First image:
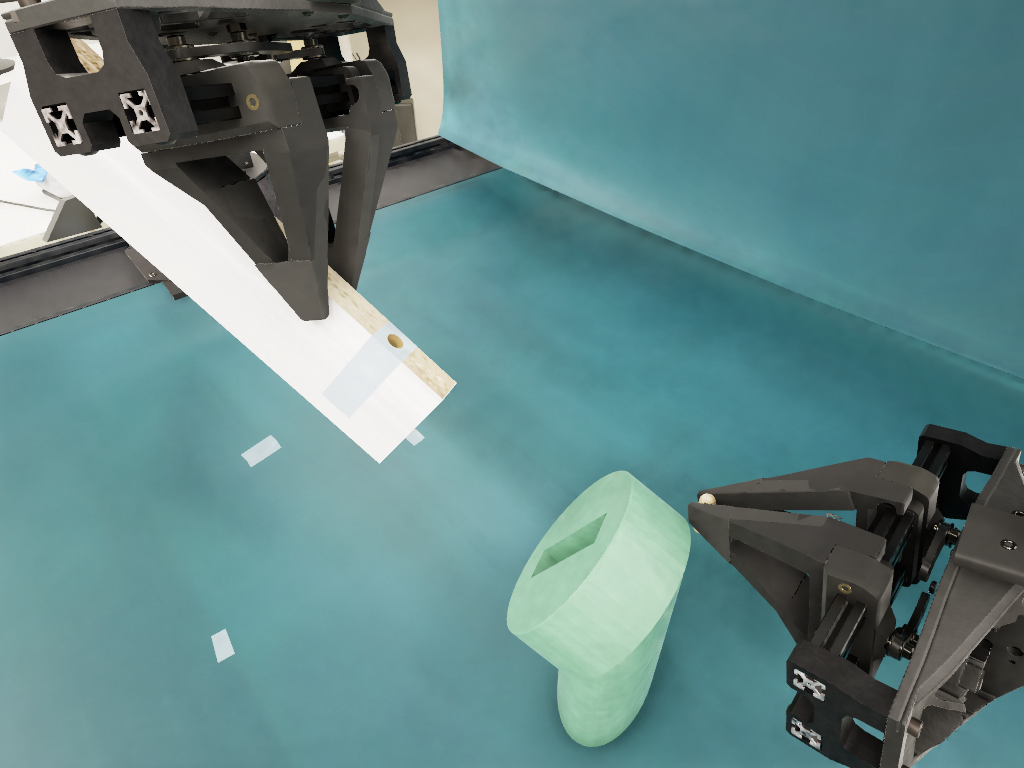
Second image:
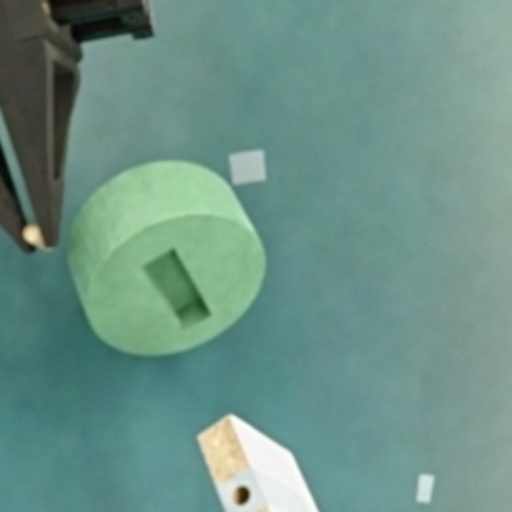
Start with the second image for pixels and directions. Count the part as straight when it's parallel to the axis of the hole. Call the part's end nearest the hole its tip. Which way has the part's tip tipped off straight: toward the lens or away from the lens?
Away from the lens, by 4°.
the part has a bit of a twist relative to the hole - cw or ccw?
ccw
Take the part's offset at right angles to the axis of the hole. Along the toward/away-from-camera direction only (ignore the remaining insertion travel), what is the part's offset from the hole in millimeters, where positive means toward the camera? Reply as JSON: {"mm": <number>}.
{"mm": 1.7}
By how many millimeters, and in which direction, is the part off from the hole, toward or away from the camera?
1.7 mm toward the camera
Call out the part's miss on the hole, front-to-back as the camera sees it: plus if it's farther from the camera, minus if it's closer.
-1.7 mm
